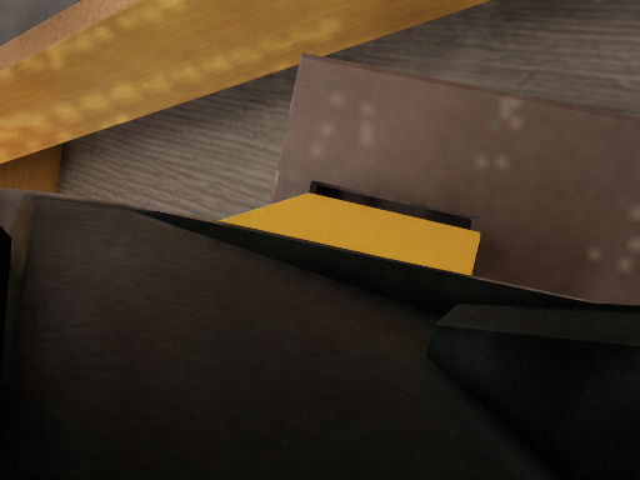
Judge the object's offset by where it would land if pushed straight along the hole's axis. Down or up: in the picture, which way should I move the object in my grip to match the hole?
up
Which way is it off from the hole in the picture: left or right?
Left
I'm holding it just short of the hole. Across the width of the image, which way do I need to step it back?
To the right.
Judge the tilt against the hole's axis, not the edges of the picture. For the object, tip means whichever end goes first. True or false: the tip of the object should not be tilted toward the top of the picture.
True
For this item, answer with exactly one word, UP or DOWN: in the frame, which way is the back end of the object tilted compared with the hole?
DOWN
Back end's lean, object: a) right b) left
b
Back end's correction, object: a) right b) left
a
